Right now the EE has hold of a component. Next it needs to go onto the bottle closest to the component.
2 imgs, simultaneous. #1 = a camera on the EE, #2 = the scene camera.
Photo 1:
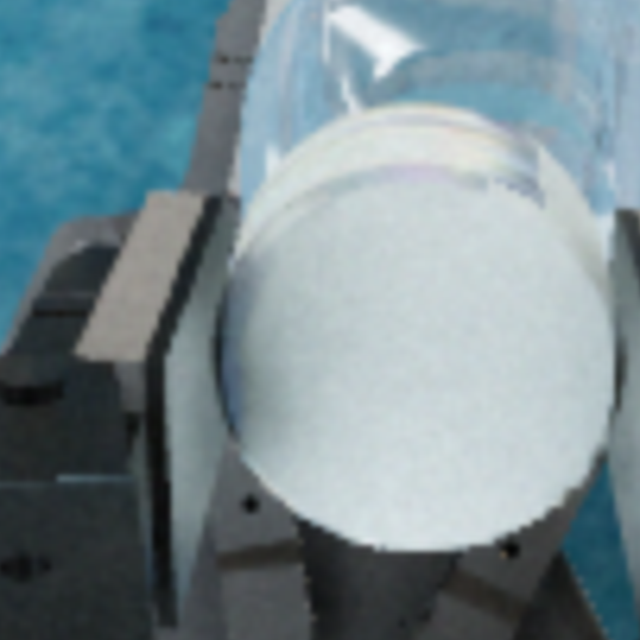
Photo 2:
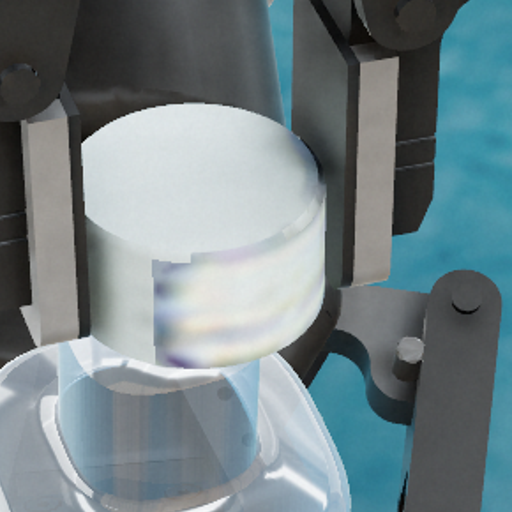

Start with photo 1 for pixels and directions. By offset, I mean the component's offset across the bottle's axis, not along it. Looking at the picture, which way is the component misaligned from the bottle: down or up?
Down
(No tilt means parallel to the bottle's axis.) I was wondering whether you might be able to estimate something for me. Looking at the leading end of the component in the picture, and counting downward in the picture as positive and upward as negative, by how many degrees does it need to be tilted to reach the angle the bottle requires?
+8°
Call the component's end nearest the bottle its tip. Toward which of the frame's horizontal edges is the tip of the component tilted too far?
Toward the top edge
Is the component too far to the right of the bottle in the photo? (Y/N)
N
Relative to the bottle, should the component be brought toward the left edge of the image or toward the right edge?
It should be brought toward the right edge.
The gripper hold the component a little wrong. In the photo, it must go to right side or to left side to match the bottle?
Right side
